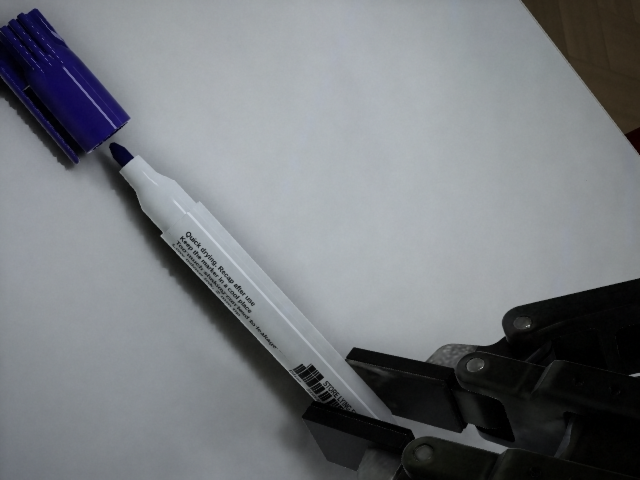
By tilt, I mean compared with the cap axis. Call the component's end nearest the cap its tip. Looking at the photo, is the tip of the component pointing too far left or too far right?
It's pointing too far left.
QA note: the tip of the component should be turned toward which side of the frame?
Right
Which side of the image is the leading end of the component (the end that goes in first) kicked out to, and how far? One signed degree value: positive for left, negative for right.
2°
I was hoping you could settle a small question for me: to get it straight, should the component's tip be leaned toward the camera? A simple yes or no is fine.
Yes
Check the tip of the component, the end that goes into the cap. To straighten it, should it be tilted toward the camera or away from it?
Toward the camera
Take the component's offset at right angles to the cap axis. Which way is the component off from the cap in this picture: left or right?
left
